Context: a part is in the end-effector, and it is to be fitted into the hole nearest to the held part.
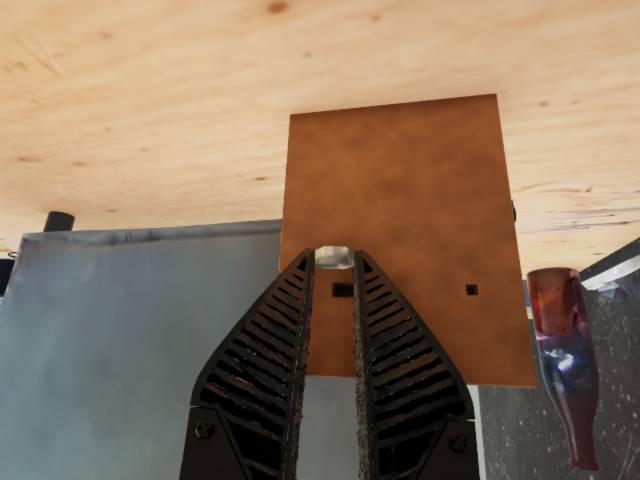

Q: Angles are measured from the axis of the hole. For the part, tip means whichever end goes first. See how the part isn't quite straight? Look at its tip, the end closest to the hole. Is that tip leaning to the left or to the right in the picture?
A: Left
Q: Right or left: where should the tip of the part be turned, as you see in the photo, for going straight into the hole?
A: right
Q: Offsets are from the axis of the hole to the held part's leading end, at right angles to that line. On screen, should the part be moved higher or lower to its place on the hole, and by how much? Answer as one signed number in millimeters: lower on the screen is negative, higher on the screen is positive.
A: -4 mm
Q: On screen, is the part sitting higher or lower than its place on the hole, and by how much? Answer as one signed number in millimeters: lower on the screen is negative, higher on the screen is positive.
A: +4 mm
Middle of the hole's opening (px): x=347, y=289
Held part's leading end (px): x=334, y=261
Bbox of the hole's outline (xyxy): [331, 282, 363, 296]
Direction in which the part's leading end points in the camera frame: [0.02, 0.28, 0.96]
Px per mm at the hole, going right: 2.3
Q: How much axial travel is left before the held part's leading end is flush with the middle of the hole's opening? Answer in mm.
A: Hard to tell when looking along the axis: roughly 31 to 48 mm. A side view would help.
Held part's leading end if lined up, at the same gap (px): x=334, y=271
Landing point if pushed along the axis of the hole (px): x=347, y=281
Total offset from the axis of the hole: 4 mm
